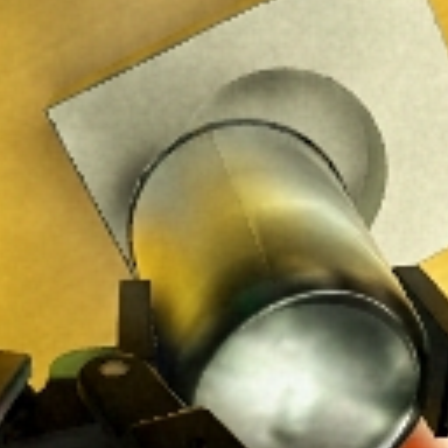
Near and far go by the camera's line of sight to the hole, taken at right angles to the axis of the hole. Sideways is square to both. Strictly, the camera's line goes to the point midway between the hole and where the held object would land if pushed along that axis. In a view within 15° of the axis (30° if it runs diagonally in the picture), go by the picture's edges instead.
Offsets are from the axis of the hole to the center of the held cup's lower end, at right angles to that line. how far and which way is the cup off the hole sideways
18 mm left
